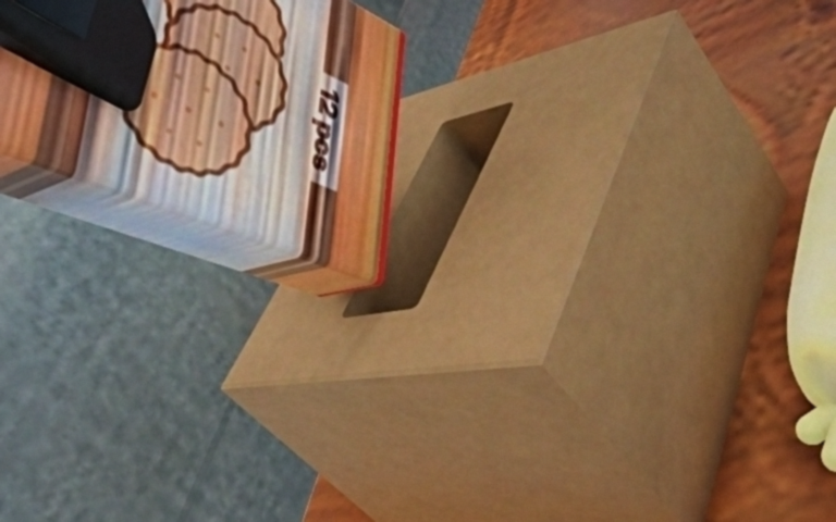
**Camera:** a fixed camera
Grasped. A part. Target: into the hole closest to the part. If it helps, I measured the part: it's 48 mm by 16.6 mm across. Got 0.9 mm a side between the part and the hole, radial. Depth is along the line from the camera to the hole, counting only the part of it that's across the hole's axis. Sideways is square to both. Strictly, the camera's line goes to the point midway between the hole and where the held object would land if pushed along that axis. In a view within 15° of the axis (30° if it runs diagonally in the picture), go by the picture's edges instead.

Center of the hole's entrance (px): (430, 205)
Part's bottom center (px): (364, 164)
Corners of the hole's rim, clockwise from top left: (442, 122), (514, 100), (416, 308), (340, 318)
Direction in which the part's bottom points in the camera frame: [0.69, 0.27, 0.68]
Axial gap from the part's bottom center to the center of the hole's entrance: 13 mm
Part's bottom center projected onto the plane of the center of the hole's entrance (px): (407, 211)

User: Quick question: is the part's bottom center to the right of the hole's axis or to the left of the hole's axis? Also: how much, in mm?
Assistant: 4 mm left

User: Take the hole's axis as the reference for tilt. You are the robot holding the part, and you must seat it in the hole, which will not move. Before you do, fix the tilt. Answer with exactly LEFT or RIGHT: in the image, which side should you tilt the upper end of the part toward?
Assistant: RIGHT

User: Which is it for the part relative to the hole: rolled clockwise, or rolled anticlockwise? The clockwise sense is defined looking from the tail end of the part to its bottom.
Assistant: Anticlockwise

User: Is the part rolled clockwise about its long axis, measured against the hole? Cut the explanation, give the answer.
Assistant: No

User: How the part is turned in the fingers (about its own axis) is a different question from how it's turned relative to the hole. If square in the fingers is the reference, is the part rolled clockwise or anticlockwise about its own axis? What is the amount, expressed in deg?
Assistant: 1° anticlockwise

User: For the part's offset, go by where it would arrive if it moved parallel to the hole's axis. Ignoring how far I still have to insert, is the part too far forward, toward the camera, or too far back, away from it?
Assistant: It's too far back.

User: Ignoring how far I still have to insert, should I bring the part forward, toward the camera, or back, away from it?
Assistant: I should bring it forward.

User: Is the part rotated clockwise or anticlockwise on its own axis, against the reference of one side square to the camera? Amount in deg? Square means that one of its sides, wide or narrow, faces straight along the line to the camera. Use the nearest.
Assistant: 29° anticlockwise

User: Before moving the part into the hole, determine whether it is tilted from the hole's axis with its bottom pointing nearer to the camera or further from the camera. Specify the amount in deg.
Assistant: 16° further
